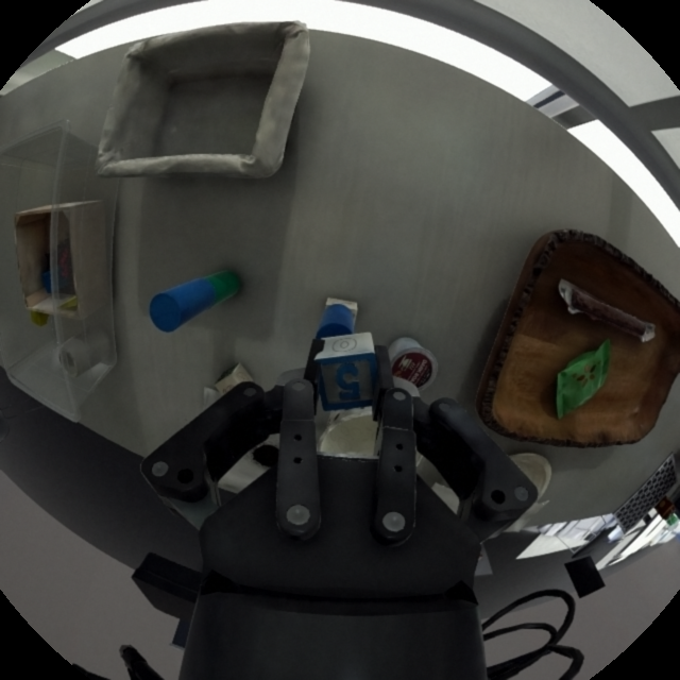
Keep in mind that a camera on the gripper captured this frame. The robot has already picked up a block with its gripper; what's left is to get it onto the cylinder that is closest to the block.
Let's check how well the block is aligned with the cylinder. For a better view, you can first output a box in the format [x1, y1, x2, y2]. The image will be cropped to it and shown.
[260, 270, 420, 430]
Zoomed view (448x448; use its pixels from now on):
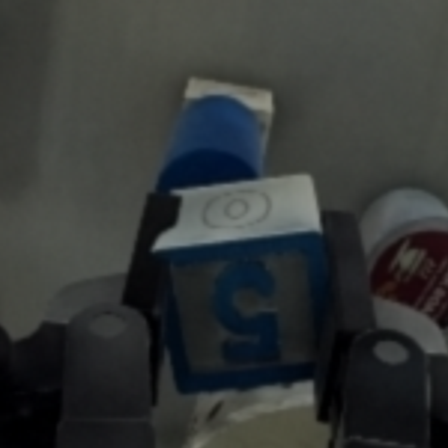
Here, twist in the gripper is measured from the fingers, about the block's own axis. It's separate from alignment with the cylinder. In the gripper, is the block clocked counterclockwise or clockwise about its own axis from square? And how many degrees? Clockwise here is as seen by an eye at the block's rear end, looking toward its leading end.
counterclockwise, 13°
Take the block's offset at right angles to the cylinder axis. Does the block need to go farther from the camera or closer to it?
Farther from the camera, by 8.7 mm.
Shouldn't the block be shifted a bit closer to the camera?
No
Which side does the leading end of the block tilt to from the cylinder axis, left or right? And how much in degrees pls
0°
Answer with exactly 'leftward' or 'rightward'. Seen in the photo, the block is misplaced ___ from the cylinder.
rightward
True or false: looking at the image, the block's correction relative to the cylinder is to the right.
False
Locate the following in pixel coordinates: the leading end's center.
[247, 249]
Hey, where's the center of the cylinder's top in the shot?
[209, 199]
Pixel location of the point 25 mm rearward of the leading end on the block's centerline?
[247, 307]
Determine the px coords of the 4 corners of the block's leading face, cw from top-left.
[165, 190], [311, 173], [325, 303], [189, 319]
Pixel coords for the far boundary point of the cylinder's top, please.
[206, 249]
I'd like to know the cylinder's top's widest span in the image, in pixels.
111 px
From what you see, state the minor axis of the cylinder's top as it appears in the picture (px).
100 px
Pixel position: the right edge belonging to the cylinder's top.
[264, 203]
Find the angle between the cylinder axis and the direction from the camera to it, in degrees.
21°
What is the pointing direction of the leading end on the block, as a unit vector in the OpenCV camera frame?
[0.03, -0.36, 0.93]
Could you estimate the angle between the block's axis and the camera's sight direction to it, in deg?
25°
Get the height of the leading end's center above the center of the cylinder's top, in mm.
48.8 mm
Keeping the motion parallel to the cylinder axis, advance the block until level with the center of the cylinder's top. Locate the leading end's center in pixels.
[248, 171]
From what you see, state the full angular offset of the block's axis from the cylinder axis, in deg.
0°
